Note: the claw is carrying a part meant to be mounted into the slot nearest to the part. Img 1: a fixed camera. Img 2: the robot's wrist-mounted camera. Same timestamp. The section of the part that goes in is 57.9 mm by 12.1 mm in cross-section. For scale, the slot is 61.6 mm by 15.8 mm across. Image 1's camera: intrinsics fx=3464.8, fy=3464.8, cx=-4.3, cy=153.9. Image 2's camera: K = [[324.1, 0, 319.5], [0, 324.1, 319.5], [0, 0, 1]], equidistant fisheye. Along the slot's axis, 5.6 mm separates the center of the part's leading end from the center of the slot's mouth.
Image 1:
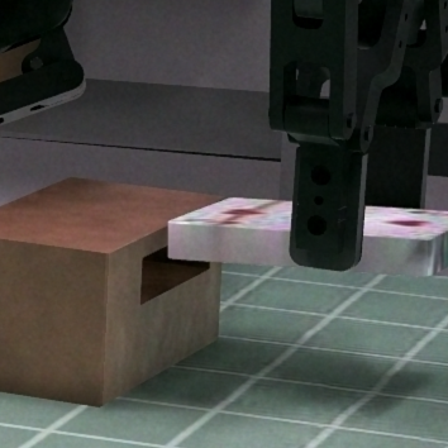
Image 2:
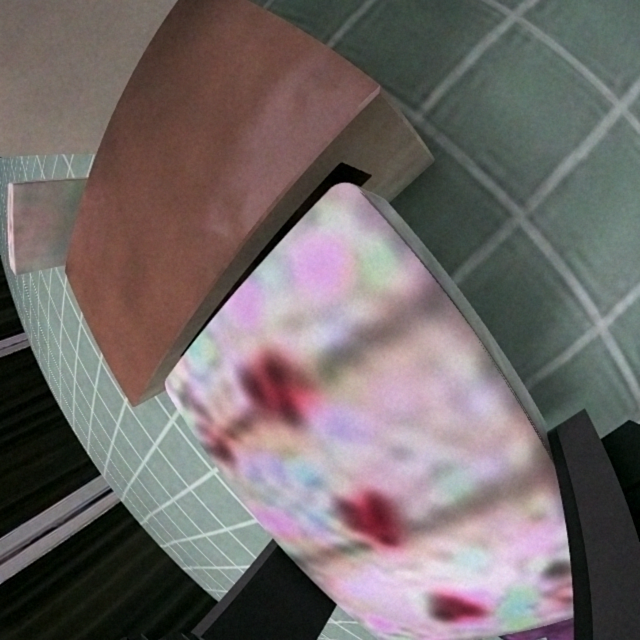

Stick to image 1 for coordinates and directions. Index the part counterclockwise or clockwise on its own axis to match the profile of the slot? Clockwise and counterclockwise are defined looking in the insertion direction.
counterclockwise

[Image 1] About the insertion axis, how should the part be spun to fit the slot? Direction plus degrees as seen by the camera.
CCW 2°

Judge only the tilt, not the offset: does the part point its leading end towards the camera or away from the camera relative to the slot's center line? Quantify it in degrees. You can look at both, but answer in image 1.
0 deg

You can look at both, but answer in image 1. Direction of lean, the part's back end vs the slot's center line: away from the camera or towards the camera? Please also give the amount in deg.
0 deg

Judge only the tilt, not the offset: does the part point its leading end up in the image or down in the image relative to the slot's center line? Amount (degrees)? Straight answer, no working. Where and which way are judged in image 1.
3 deg down

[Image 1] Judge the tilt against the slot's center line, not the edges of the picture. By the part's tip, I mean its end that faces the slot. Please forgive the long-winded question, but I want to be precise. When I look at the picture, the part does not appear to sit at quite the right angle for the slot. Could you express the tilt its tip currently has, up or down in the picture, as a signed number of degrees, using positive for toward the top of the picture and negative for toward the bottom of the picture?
-3°
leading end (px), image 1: (197, 227)
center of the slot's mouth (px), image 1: (176, 263)
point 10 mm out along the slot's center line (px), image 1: (204, 267)
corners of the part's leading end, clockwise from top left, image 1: (165, 221), (227, 197), (227, 232), (165, 258)
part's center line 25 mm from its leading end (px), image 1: (268, 232)
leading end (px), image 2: (243, 301)
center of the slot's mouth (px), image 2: (259, 276)
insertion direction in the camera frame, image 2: [-0.61, -0.79, 0.08]
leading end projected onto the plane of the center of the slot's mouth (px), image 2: (225, 277)
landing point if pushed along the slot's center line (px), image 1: (181, 225)

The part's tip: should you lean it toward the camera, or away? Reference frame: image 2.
toward
